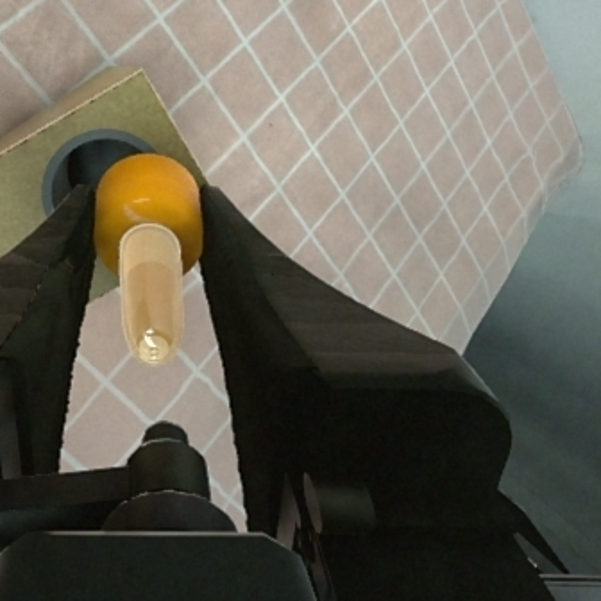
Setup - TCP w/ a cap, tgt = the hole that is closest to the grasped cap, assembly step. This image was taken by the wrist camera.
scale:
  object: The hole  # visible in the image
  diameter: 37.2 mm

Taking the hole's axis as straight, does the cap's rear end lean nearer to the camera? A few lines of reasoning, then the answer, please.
Leading end at (147, 198)
50 mm back along its center line: (156, 355)
If it were straight, that would be at (149, 303)
The difference has a component of 55.2 px further from the camera
At about 5.22 px/mm, that's 55.2 / 5.22 = 10.6 mm
Its rear end leans asin(10.6 / 50) = 12° that way, so its leading end points nearer to the camera
=> No
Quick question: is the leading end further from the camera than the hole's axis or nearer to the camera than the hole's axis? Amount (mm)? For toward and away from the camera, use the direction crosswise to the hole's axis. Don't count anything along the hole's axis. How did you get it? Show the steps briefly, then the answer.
Leading end at (147, 198), hole at (106, 193)
Gap along the axis ≈ 6.5 mm
Pushed straight in, it lands at (147, 191)
Its miss has a component of 7.3 px nearer to the camera
Scale that way ≈ 2.94 px/mm
Offset = 7.3 / 2.94 = 2.5 mm
=> Nearer, 2.5 mm
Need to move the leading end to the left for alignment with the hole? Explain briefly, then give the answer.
Leading end at (147, 198), hole at (106, 193)
Gap along the axis ≈ 6.5 mm
Pushed straight in, it lands at (147, 191)
Its miss has a component of 40.2 px to the right
Scale that way ≈ 3.0 px/mm
Offset = 40.2 / 3.0 = 13.4 mm
=> Yes
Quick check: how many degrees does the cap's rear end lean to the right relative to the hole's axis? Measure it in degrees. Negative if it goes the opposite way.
3
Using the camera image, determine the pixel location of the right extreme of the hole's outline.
(161, 200)
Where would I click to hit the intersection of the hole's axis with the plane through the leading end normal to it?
(104, 201)
